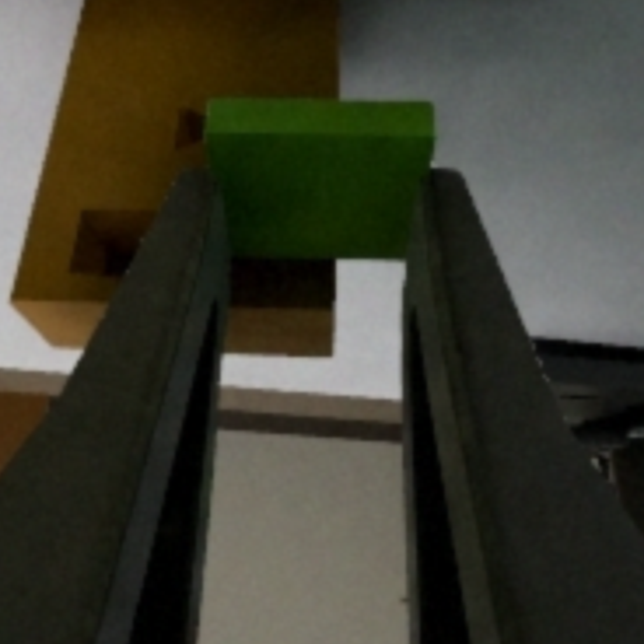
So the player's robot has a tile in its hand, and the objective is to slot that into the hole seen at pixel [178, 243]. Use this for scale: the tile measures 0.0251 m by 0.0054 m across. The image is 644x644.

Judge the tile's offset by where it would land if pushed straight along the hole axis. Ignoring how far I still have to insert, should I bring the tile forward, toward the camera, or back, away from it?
I should bring it back.

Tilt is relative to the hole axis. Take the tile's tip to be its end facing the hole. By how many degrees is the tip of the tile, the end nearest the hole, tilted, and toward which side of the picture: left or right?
3° to the left

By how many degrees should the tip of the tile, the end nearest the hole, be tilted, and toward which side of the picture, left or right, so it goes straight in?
3° to the right

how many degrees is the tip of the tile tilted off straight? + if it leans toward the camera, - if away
+7°

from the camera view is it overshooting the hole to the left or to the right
to the right
